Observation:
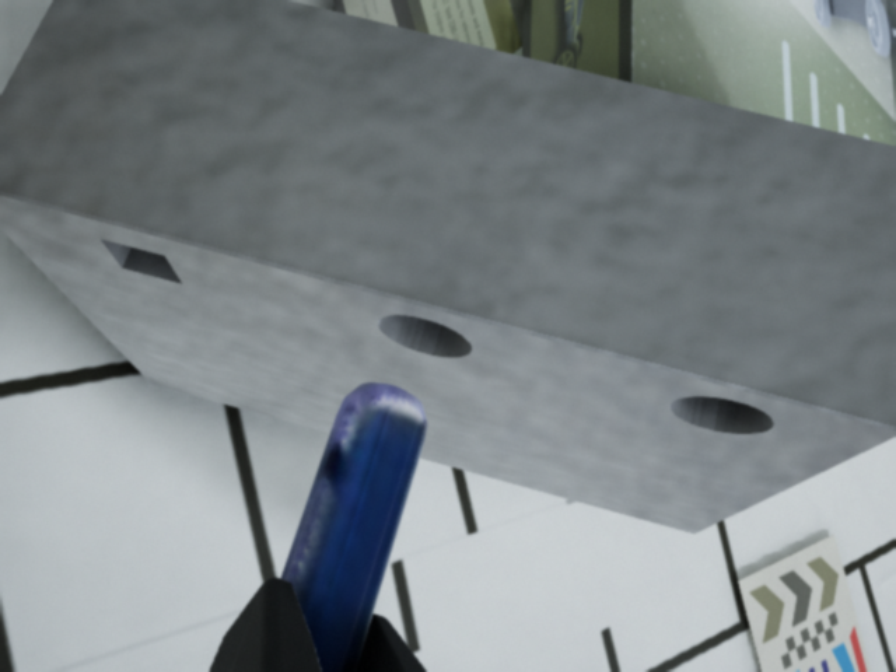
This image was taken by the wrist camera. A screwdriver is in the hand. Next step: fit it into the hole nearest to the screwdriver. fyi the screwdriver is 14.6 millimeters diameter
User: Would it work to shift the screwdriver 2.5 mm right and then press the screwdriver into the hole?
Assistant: Not yet. Swing the screwdriver's rear end 4° farther from the camera, pivoting on its leading end. Then make that move, and guide it straight in.
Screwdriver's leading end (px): (392, 391)
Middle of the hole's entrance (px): (424, 337)
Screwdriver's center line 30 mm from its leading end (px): (333, 573)
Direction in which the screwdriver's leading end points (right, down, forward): [0.26, -0.87, 0.42]
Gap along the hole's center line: 10.5 mm
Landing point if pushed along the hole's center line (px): (410, 332)
